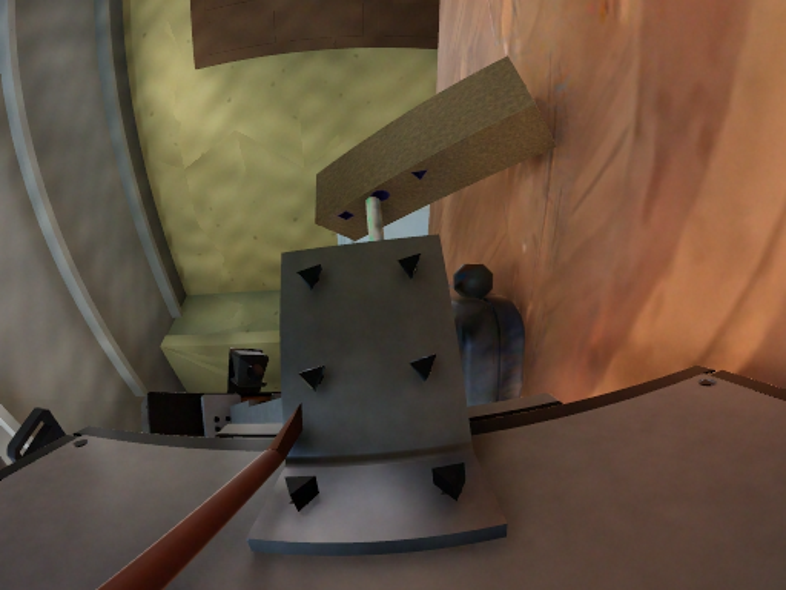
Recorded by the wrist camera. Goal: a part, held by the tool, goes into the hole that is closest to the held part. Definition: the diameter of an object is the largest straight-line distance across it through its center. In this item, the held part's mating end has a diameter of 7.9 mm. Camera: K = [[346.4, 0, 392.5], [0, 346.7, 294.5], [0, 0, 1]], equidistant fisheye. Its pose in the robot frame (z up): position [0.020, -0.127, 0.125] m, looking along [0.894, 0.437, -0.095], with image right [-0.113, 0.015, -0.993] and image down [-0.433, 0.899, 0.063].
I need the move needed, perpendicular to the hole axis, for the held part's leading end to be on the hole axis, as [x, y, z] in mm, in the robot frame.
[-1.4, -1.4, -4.0]
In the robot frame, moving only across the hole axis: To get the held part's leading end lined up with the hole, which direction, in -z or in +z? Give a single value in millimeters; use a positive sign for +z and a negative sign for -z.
-4
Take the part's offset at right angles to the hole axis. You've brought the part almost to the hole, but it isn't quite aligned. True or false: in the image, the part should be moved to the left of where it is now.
False
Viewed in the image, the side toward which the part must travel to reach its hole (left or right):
Right
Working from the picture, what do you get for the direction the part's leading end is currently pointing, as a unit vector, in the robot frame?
[0.74, -0.67, 0.01]
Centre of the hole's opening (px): [380, 195]
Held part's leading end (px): [372, 201]
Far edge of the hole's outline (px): [380, 200]
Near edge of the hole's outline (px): [379, 191]
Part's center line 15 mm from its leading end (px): [374, 223]
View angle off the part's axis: 53°
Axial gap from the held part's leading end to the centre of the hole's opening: 2 mm
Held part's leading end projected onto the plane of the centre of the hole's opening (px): [372, 198]
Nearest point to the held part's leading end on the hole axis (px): [380, 198]
